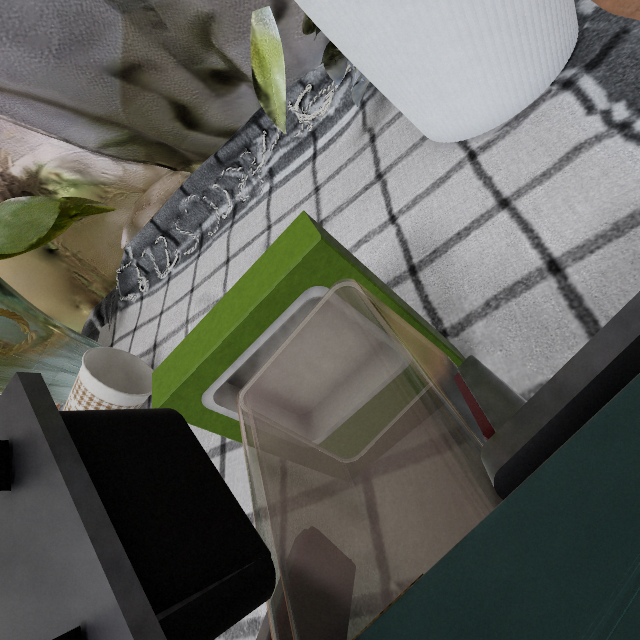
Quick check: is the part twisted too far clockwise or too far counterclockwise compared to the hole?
counterclockwise

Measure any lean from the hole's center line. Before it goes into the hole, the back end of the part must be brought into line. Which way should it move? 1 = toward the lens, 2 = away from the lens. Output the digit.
2

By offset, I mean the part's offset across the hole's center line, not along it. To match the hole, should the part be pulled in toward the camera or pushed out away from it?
Pushed out

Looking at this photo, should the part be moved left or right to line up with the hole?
It should be moved left.

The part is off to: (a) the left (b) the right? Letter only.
b
